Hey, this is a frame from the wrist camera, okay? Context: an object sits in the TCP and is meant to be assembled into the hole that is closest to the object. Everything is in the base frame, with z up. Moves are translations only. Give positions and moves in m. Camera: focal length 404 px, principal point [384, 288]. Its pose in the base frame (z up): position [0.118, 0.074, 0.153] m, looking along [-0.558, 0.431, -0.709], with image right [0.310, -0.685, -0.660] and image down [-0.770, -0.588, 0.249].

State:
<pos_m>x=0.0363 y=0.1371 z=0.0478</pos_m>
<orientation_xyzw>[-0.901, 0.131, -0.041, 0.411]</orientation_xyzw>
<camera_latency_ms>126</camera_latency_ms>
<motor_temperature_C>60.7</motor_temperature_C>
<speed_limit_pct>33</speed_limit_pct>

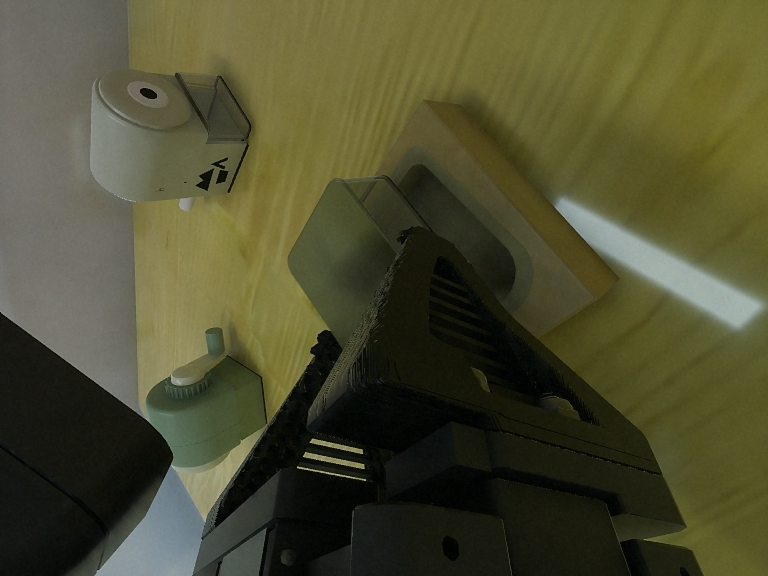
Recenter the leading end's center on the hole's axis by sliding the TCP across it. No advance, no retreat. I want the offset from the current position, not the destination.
x=0.0057 y=-0.0051 z=0.0000
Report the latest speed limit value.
33%
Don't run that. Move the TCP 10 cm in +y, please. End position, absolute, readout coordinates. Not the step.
x=0.0363 y=0.2371 z=0.0478
